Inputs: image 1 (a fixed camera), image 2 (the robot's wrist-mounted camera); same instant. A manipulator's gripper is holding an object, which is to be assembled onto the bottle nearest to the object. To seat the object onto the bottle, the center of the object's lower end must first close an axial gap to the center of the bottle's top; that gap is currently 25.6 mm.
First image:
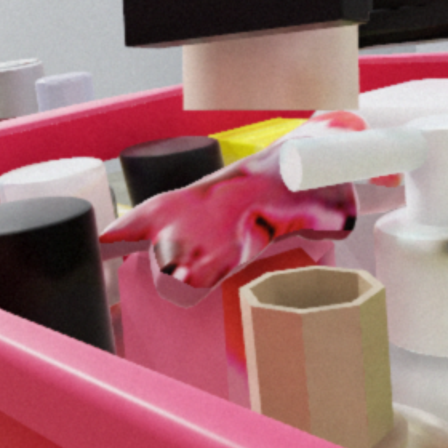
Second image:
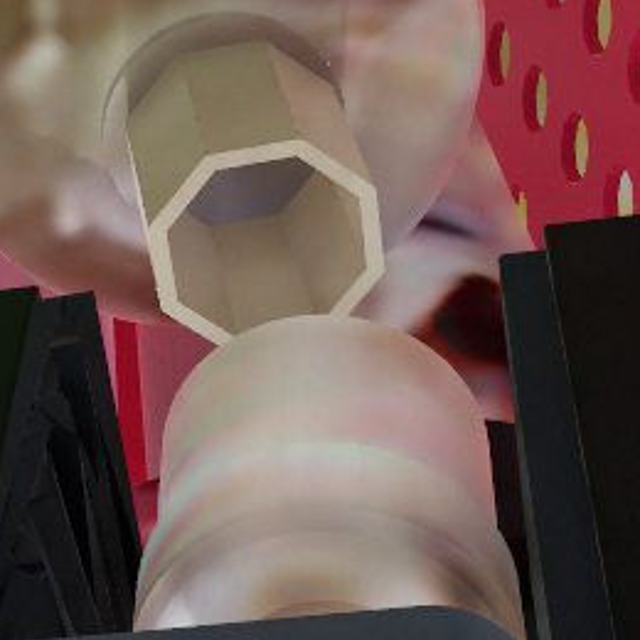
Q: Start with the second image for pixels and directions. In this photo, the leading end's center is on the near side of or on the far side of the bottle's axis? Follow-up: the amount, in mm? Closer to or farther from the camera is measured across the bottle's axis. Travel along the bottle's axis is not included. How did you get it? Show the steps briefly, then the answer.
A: The second image: leading end at (324, 457), bottle at (268, 251)
The first image: leading end at (269, 110), bottle at (308, 287)
Let g be the gap along the axis, d the offset away from the second image's camera, and s the offset to the right in the second image
s ≈ -0.6 mm
In the second image it looks 15.4 mm out along the axis: 0.48 g + 0.88 d = 15.4
In the first image it looks 24.8 mm out along the axis: 0.94 g + 0.12 d - 0.31 s = 24.8
Solving: g = 25.7 mm, d = 3.5 mm
Answer: far side, 3.5 mm

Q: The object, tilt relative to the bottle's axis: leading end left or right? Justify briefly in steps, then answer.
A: Leading end at (324, 457)
10 mm back along its center line: (321, 535)
If it were straight, that would be at (349, 534)
The difference has a component of 26.4 px left
At about 14.6 px/mm, that's 26.4 / 14.6 = 1.8 mm
Its back end leans asin(1.8 / 10) = 10° that way, so its leading end points right
Answer: right
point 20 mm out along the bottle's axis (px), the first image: (297, 149)
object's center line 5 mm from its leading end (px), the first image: (270, 73)
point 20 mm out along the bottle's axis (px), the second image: (307, 374)
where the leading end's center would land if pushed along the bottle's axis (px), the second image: (273, 291)
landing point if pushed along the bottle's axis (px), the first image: (285, 284)

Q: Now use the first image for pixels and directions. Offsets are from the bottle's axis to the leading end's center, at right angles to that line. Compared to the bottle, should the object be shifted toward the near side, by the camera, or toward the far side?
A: Toward the near side, 2.0 mm.

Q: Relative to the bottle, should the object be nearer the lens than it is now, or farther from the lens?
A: Nearer
